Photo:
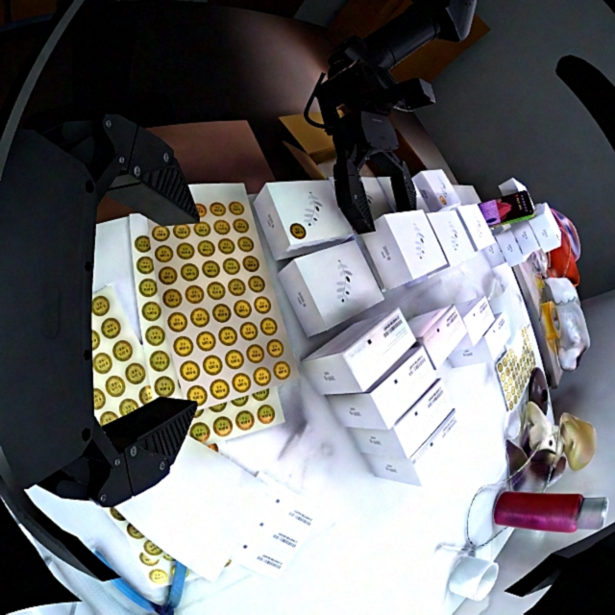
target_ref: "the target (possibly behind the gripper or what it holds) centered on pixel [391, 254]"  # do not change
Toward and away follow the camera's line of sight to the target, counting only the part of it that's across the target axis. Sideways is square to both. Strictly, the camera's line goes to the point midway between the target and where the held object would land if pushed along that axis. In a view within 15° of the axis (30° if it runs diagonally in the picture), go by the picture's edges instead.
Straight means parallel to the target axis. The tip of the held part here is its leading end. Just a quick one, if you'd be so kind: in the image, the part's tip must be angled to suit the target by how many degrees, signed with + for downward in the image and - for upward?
+2°

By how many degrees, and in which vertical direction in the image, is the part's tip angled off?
2° up

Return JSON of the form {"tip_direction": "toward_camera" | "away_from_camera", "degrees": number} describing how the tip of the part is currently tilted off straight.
{"tip_direction": "toward_camera", "degrees": 3}

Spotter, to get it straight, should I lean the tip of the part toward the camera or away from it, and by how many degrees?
Away from the camera, 3°
